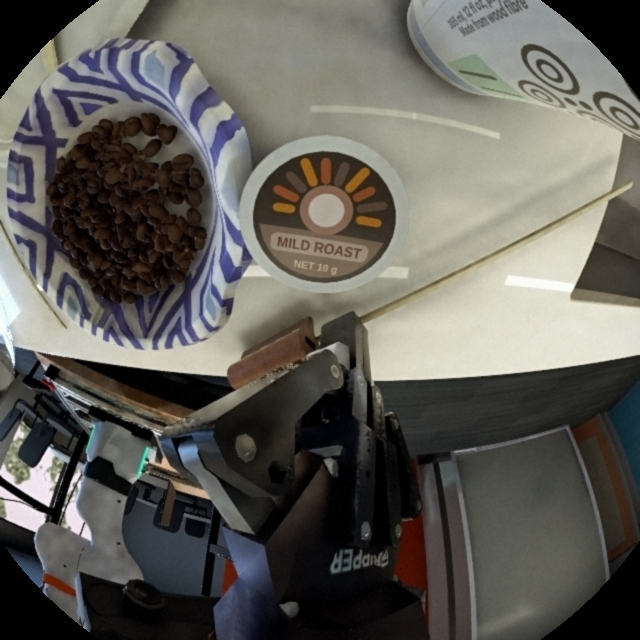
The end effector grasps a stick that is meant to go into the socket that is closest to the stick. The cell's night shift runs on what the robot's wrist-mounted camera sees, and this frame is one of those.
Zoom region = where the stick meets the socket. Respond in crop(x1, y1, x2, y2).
crop(270, 300, 370, 400)
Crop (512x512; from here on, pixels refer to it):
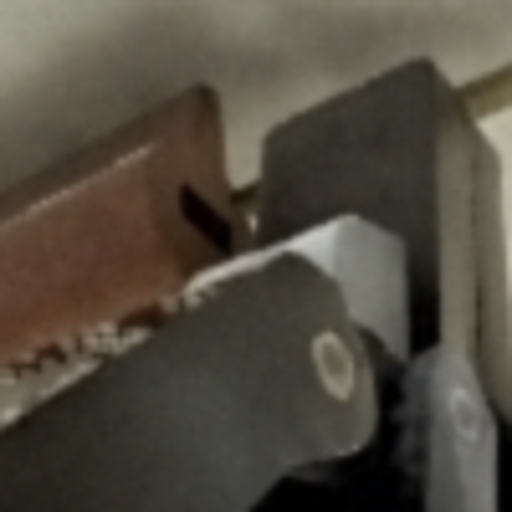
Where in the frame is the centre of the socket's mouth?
(207, 220)
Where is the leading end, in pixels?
(243, 206)
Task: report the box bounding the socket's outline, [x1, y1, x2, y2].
[179, 179, 233, 261]
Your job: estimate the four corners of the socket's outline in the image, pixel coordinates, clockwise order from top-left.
(182, 179), (233, 227), (231, 261), (179, 213)
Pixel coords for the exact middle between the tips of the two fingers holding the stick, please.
(380, 138)
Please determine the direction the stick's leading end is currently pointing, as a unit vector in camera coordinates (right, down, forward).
[-0.81, 0.41, 0.41]
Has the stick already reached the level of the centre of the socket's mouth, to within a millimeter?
yes
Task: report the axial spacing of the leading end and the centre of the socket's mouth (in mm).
0.2 mm
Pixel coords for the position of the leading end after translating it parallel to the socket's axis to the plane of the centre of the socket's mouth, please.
(241, 207)
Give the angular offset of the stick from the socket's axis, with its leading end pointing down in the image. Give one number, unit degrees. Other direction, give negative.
-1
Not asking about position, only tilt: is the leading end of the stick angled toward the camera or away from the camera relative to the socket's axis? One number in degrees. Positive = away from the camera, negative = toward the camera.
1
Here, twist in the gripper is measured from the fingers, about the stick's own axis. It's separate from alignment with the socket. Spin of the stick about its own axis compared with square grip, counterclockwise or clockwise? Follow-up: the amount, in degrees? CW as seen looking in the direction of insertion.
Hard to tell from this view: probably between 17° clockwise and 28° counterclockwise. A closer look or another angle would help.
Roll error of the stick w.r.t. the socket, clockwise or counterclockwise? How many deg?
Can't tell exactly from this view: probably between 5° counterclockwise and 50° counterclockwise. A closer look or another angle would help.
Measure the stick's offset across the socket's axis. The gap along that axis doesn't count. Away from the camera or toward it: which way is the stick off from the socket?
away
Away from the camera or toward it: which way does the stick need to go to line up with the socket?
toward
